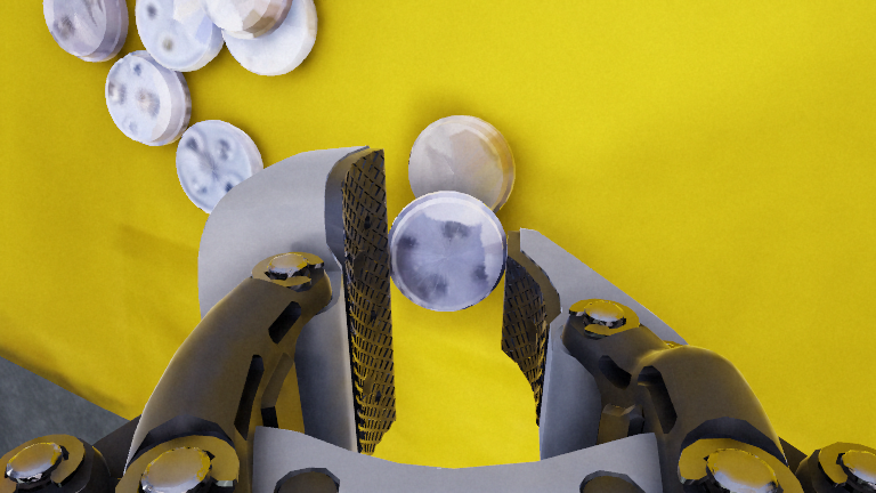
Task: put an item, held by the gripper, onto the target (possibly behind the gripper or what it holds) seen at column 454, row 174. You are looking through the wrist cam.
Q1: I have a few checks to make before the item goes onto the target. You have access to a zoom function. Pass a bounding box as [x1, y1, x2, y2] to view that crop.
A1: [280, 40, 630, 390]
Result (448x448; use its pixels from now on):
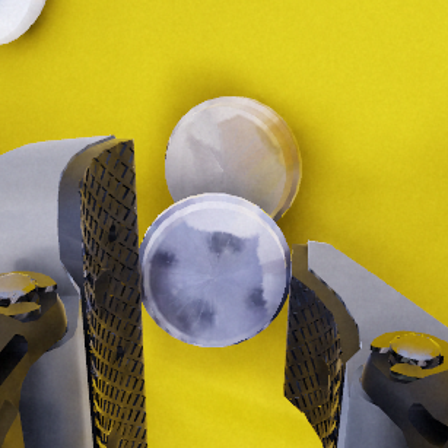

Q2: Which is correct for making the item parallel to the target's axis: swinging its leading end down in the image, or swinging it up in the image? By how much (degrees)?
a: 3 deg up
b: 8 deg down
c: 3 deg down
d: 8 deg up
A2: a

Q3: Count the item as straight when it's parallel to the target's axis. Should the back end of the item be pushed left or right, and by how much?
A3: Left, 22°

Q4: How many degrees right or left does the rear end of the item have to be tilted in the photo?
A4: 22° left.

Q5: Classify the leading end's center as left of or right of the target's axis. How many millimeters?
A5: Right, 3 mm

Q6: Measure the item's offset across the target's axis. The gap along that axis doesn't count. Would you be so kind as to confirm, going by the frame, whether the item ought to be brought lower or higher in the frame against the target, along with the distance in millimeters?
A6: Higher, 14 mm

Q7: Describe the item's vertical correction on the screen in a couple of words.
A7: Move it up
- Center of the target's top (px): (223, 171)
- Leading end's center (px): (213, 268)
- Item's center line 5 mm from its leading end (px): (214, 276)
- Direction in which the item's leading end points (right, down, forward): [-0.02, -0.23, 0.97]
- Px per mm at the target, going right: 5.3
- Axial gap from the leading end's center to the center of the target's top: 13 mm
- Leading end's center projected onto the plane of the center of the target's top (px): (237, 250)
